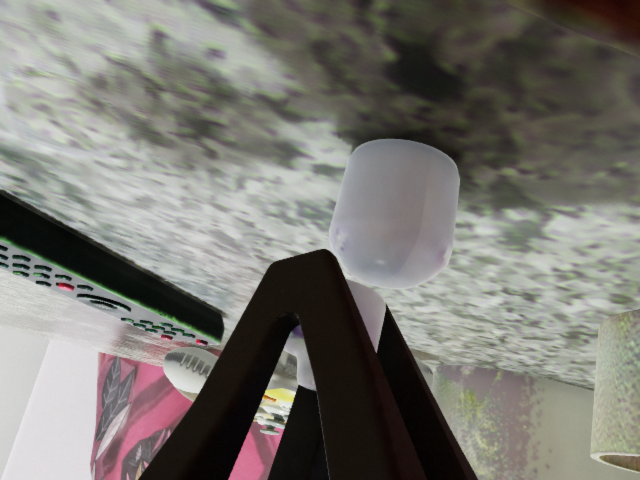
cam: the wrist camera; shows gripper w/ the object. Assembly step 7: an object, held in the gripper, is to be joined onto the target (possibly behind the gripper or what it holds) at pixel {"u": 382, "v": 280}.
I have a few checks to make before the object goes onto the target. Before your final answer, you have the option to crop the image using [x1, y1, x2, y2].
[140, 170, 450, 480]
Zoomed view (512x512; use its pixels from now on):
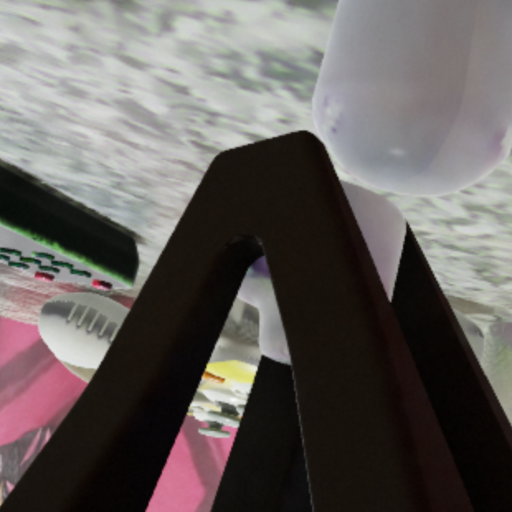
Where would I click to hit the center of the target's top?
[401, 181]
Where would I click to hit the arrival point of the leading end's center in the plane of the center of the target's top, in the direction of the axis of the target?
[333, 148]
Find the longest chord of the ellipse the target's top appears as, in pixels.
120 px
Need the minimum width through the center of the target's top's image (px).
35 px
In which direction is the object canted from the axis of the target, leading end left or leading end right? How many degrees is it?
0 degrees
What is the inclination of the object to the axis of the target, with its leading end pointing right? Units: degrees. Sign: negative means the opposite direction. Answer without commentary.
0
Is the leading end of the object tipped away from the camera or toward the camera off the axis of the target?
Away
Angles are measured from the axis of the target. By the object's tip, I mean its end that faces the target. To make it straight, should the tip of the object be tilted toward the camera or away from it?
The tip should be tilted 5° toward the camera.
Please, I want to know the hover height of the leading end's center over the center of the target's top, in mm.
7.9 mm
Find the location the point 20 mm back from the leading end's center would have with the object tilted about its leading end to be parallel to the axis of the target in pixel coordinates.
[290, 354]
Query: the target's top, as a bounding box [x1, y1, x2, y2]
[342, 160, 460, 201]
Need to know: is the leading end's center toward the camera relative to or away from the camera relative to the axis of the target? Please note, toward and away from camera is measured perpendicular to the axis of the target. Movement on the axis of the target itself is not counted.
Toward
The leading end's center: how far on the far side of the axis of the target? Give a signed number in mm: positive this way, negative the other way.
-9.3
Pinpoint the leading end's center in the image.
[322, 204]
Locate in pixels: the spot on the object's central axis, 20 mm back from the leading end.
[291, 352]
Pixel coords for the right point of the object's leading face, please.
[407, 221]
